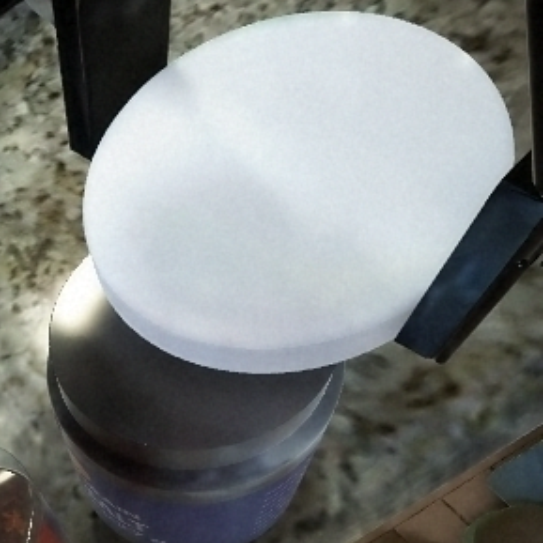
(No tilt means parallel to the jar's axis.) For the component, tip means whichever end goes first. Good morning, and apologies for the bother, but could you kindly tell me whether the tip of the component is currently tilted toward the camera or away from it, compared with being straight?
Away
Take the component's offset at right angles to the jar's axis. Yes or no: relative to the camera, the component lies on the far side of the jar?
Yes
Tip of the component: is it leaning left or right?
Right.
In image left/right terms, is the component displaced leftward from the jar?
No
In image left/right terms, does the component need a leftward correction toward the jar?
Yes
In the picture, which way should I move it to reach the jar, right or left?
left
